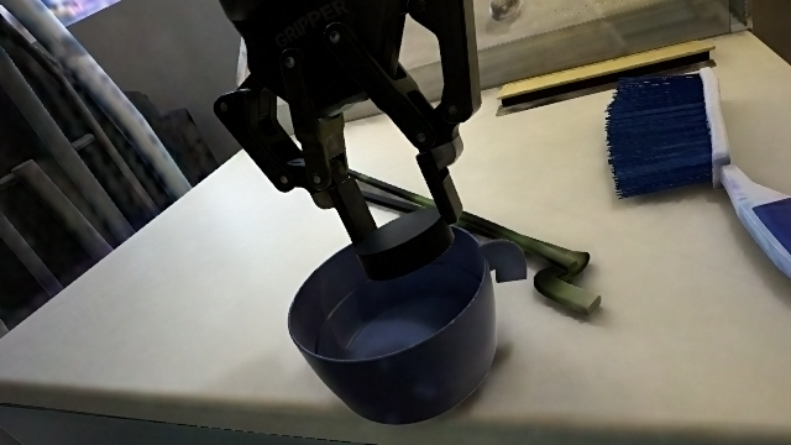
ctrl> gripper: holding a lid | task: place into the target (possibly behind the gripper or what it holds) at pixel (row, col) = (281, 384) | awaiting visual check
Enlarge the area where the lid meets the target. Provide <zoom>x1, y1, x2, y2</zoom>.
<zoom>230, 45, 630, 445</zoom>
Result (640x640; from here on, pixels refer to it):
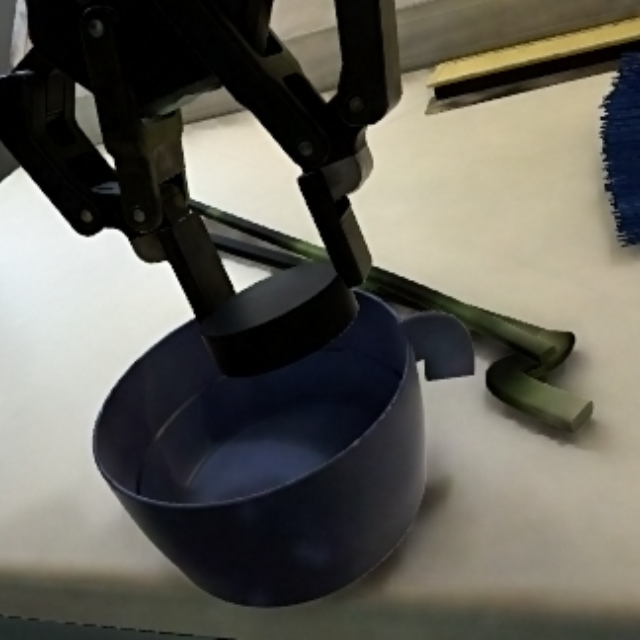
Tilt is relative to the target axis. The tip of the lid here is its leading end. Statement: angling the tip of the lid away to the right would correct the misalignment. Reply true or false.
false
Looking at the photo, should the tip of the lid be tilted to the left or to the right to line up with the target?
To the left.
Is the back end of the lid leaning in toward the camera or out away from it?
away
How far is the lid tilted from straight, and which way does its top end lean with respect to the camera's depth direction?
14 degrees, top end away from the camera
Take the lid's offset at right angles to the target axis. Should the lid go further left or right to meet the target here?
left
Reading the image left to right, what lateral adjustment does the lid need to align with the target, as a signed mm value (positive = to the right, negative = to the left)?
-17 mm
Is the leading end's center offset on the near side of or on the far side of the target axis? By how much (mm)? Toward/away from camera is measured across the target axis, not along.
far side, 3 mm
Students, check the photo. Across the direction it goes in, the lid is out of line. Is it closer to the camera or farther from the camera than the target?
Farther
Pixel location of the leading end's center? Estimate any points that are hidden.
(288, 336)
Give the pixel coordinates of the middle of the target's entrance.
(247, 379)
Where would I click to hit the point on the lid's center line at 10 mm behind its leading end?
(275, 309)
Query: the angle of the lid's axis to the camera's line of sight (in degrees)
72°
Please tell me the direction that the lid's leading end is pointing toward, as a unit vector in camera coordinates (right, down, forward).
[0.42, 0.87, 0.24]
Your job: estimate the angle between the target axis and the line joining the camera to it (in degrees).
56°
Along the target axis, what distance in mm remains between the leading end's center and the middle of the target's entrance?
7 mm
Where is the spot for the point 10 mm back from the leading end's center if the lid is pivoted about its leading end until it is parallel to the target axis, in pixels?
(278, 311)
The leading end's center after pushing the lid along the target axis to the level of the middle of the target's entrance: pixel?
(294, 353)
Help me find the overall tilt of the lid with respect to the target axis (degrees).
14°
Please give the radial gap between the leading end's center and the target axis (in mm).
18 mm
